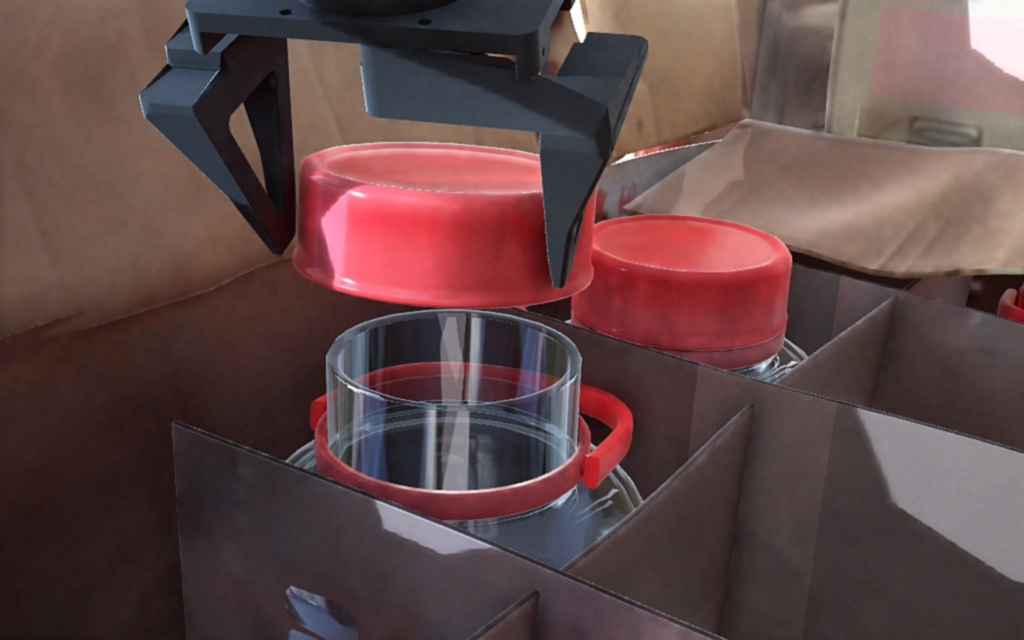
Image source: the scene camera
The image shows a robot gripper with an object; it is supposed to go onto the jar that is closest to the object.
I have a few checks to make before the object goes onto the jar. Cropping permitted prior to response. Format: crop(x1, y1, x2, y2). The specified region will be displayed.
crop(240, 100, 750, 610)
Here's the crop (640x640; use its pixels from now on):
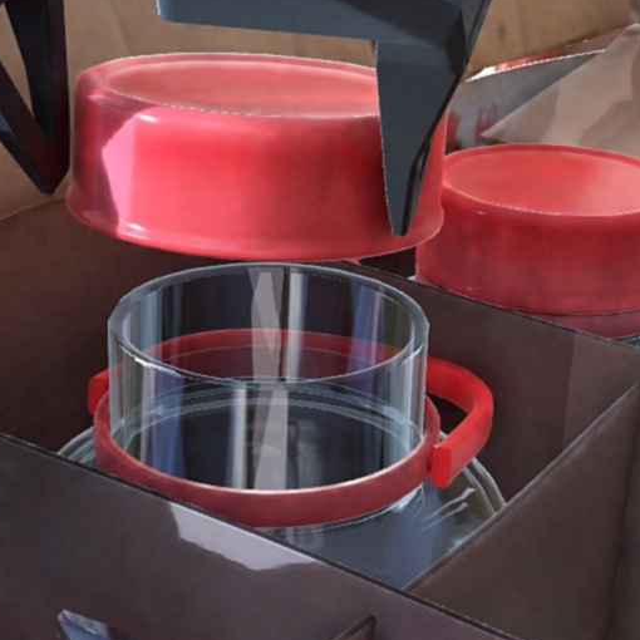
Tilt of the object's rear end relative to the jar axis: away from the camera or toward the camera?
Away
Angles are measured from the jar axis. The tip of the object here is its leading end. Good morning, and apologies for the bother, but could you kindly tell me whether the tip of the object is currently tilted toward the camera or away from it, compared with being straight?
Toward
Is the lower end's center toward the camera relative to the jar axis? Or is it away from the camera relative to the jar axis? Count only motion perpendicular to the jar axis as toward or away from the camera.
Toward
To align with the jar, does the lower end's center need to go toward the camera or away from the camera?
Away
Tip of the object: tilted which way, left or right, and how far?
2° to the left
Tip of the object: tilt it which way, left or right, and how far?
2° to the right
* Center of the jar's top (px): (269,316)
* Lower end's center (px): (256,207)
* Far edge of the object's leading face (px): (257,164)
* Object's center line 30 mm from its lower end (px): (261,106)
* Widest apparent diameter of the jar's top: 319 px
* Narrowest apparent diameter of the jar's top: 121 px
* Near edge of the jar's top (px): (269,384)
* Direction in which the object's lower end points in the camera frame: [-0.07, 0.95, 0.30]
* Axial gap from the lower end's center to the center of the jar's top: 38.5 mm
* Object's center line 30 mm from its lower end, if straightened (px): (257,107)
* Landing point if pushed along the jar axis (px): (254,328)
